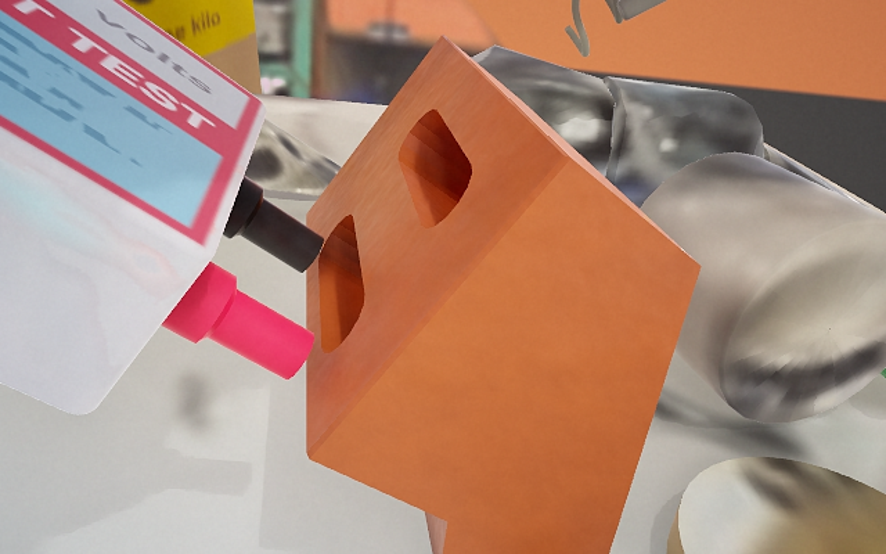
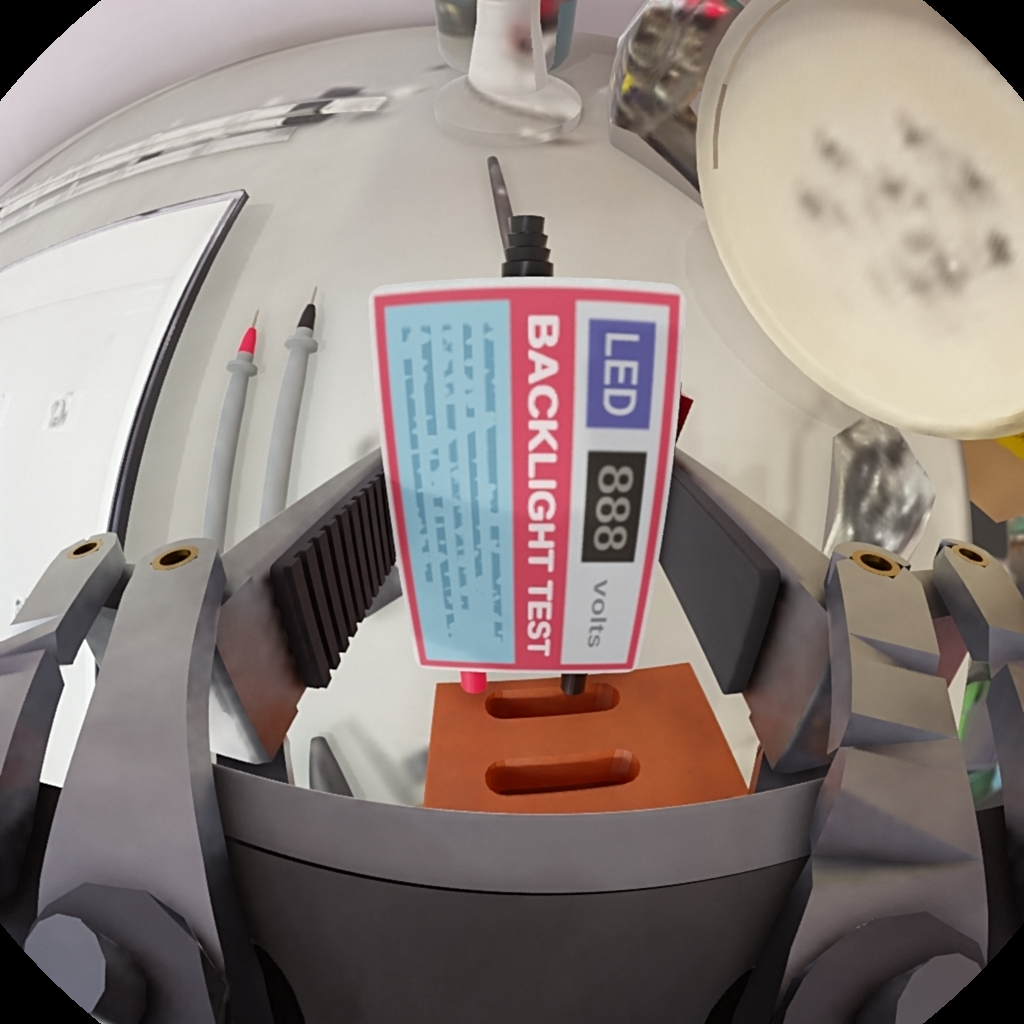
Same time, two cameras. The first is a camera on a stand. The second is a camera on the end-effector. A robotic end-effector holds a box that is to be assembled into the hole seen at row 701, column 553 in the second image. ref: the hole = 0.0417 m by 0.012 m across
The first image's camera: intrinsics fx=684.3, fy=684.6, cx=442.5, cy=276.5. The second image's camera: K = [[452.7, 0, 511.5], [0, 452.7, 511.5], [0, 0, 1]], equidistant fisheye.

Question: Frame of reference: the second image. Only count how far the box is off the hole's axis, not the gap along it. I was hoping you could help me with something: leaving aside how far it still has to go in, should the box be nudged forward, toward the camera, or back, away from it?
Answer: forward

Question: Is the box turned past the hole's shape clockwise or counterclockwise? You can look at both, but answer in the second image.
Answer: clockwise

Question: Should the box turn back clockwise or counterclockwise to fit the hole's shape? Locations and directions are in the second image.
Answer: counterclockwise

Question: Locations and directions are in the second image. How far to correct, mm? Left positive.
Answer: -9 mm

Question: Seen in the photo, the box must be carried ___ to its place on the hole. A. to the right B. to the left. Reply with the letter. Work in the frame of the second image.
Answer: A
